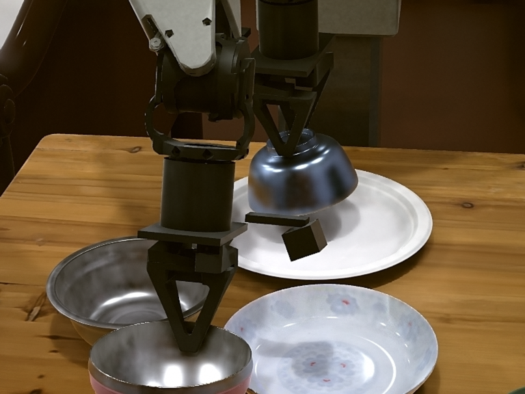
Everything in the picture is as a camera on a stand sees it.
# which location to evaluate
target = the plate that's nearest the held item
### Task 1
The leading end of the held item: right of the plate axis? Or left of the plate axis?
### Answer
Left

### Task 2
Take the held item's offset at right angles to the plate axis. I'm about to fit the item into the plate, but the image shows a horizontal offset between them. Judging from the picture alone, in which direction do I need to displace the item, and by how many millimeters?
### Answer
Right, 12 mm.

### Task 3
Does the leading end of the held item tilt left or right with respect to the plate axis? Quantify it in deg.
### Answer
12° right

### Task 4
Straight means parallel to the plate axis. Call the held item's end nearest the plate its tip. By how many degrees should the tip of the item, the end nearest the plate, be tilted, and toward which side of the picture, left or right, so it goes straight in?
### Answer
12° to the left

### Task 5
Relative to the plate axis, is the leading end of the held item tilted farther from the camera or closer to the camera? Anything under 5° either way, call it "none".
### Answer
none

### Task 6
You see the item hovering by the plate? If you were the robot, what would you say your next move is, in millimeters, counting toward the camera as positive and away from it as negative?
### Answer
+25 mm

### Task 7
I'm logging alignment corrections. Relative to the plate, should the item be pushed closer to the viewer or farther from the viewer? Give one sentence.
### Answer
It should be pushed closer to the viewer.
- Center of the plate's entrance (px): (315, 218)
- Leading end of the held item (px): (303, 191)
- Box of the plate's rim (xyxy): [212, 171, 418, 271]
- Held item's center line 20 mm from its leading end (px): (299, 174)
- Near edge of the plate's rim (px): (315, 272)
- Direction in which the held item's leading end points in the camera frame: [0.22, 0.89, 0.40]
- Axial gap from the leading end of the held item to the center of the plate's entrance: 17 mm
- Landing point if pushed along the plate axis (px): (303, 206)
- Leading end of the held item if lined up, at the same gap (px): (315, 203)
